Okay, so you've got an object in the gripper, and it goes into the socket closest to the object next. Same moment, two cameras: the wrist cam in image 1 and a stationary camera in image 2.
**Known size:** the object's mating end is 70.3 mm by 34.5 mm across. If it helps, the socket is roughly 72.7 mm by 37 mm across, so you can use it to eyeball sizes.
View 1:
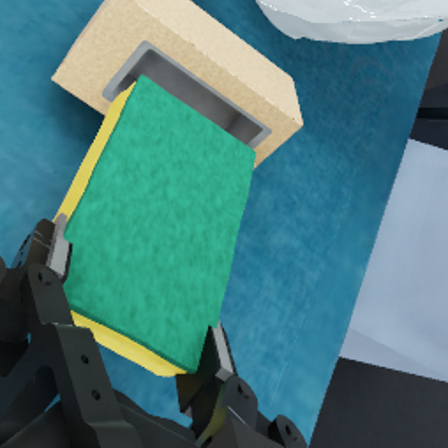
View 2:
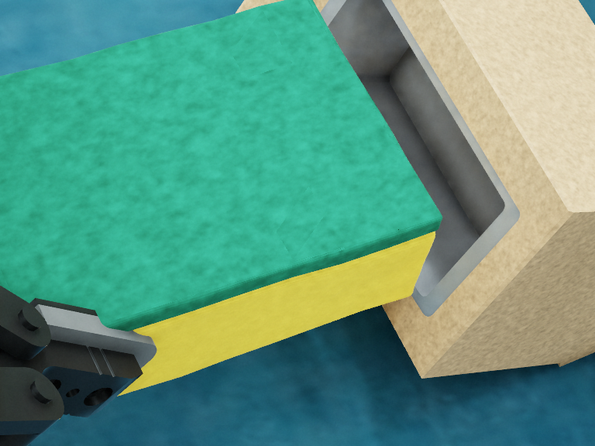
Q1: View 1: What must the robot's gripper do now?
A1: Tilt the object's back end 10° right and 20° closer to the camera, pivoting on its leading end. Shift the object 1.6 mm closer to the camera. Then guide it straight in.
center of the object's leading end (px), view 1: (183, 124)
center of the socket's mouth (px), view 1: (185, 112)
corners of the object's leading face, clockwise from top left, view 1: (111, 100), (143, 71), (257, 150), (217, 170)
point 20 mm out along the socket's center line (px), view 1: (182, 136)
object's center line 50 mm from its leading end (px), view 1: (149, 215)
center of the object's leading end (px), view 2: (364, 142)
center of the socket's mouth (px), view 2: (393, 136)
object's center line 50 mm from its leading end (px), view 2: (171, 200)
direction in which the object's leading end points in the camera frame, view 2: [0.89, -0.28, 0.37]
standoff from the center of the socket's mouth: 8.5 mm
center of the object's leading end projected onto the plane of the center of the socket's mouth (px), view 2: (390, 142)
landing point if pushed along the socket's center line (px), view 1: (184, 115)
